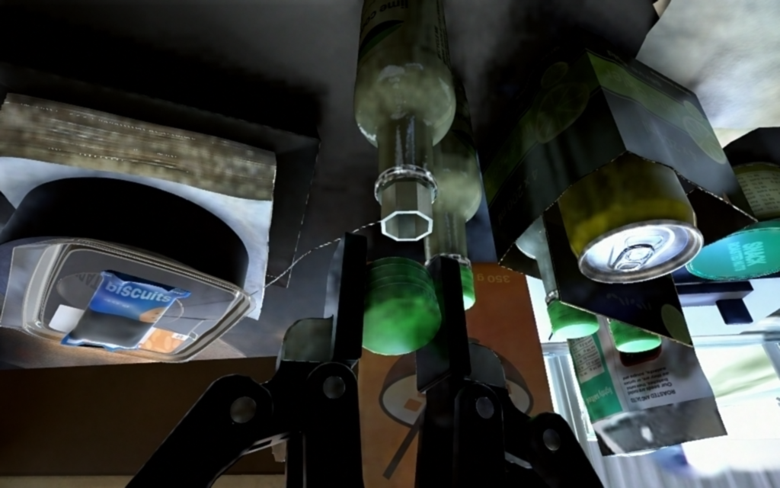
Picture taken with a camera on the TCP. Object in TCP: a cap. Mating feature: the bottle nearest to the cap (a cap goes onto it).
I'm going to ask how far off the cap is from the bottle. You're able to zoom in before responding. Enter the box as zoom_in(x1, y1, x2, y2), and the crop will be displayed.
zoom_in(250, 60, 560, 370)
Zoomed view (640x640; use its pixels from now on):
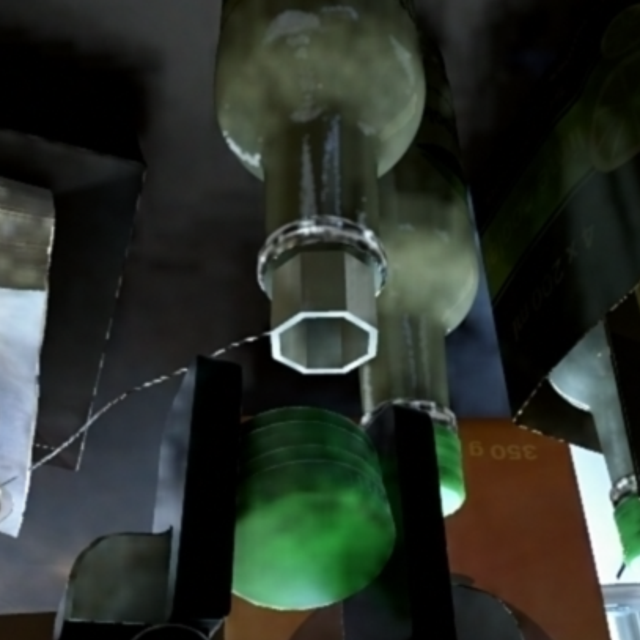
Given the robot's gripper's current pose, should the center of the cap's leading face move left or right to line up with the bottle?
right
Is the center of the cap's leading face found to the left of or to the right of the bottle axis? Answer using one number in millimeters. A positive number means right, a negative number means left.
-5.8
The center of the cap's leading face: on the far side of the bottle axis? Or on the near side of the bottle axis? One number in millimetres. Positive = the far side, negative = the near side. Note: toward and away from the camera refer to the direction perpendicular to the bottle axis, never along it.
-12.8
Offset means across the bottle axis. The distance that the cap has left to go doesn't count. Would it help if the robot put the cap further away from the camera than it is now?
Yes
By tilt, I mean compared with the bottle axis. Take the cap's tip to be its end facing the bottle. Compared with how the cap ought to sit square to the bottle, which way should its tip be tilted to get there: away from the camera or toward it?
Toward it
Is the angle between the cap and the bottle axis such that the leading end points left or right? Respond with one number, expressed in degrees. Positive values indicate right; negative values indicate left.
-7
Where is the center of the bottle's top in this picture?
(324, 344)
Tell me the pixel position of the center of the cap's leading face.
(290, 467)
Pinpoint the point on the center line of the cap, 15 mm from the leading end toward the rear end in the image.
(303, 542)
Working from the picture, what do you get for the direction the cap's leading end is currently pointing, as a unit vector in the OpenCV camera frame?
[-0.11, -0.60, 0.79]
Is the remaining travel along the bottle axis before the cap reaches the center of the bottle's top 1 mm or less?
no
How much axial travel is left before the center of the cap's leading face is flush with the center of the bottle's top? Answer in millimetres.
31.7 mm
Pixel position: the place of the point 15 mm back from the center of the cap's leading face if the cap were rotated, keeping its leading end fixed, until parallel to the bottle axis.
(289, 562)
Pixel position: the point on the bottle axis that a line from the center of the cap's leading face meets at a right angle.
(327, 502)
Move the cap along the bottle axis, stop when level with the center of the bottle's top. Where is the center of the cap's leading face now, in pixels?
(291, 300)
